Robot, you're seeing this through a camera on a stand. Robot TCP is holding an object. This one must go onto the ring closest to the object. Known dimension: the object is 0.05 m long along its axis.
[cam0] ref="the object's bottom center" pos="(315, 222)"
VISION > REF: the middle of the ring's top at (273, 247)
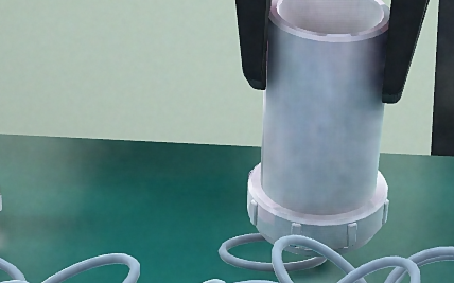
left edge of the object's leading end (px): (254, 219)
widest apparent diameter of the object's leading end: 122 px
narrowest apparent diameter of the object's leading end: 70 px
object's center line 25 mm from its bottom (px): (322, 123)
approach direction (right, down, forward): [-0.03, 0.95, 0.30]
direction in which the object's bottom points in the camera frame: [-0.08, 0.80, 0.59]
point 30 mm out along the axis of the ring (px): (275, 112)
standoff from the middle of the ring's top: 5.9 mm
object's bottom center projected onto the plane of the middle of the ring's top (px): (315, 248)
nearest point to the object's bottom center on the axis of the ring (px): (274, 221)
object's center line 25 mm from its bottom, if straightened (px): (318, 109)

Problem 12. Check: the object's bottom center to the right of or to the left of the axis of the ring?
right

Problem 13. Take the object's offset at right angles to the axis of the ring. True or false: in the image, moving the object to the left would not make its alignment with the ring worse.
True

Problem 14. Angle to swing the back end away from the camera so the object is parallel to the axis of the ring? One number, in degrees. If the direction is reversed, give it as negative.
19

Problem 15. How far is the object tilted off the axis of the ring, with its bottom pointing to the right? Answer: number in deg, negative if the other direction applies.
-2

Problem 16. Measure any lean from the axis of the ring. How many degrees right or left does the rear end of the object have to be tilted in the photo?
2° left.
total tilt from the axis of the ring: 19°
